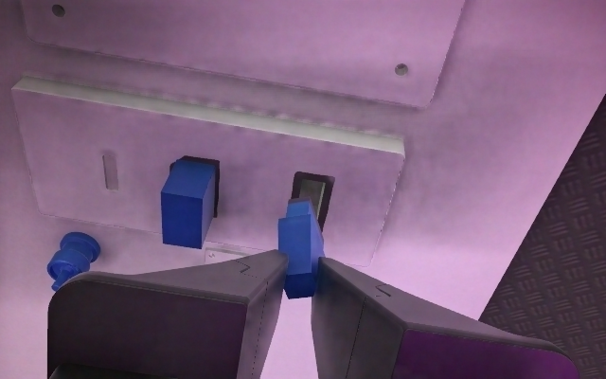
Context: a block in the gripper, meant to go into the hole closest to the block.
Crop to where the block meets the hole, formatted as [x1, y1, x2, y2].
[230, 150, 400, 320]
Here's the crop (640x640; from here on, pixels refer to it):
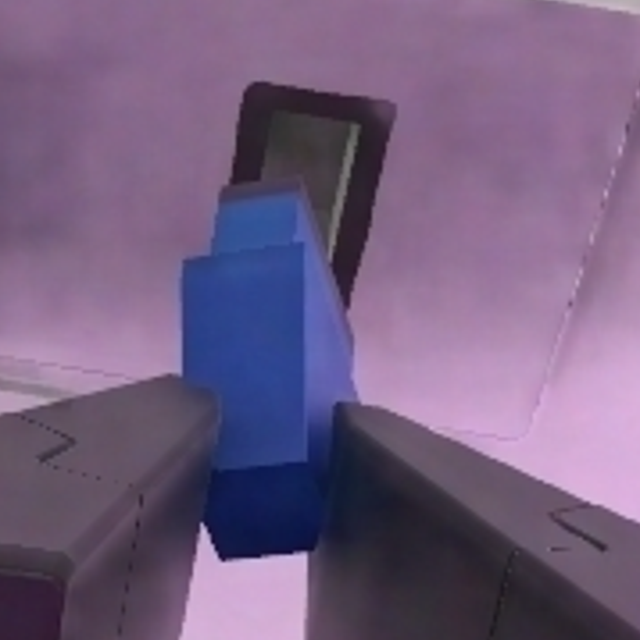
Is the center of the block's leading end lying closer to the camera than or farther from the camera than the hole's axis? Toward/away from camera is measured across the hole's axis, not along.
Closer
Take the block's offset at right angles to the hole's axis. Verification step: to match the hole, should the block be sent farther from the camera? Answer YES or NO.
YES
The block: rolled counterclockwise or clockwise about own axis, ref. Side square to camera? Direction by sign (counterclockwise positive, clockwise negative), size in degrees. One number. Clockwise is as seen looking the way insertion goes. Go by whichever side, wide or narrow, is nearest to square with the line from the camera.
19
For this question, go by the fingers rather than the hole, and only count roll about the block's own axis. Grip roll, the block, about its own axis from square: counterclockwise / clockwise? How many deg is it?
24° counterclockwise
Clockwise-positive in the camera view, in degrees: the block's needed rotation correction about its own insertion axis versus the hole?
23°
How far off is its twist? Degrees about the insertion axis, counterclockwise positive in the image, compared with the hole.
+23
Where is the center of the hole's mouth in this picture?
[299, 204]
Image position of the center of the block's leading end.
[289, 265]
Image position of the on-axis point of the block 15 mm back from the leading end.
[274, 400]
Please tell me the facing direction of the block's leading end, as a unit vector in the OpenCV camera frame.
[0.08, -0.64, 0.77]
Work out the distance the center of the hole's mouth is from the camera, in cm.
17.3 cm
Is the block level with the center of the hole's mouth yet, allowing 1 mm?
No
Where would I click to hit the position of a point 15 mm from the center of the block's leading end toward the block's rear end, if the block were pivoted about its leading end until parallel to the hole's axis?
[273, 398]
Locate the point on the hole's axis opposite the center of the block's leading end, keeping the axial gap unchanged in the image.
[290, 281]
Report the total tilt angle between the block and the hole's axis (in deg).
1
